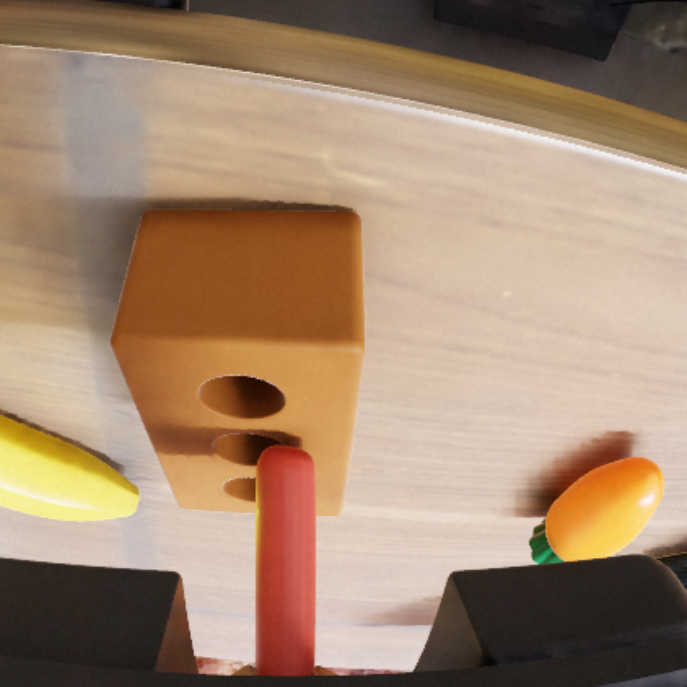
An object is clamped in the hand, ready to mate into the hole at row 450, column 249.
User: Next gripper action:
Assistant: Shift the object 9.3 mm to the left and 5.5 mm away from the viewer. Then guide it straight in.
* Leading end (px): (285, 450)
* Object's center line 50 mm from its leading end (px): (268, 643)
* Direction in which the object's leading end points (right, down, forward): [0.09, -0.79, 0.60]
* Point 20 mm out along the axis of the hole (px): (243, 521)
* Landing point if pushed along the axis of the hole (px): (286, 444)
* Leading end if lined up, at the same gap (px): (249, 456)
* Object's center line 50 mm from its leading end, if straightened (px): (273, 643)
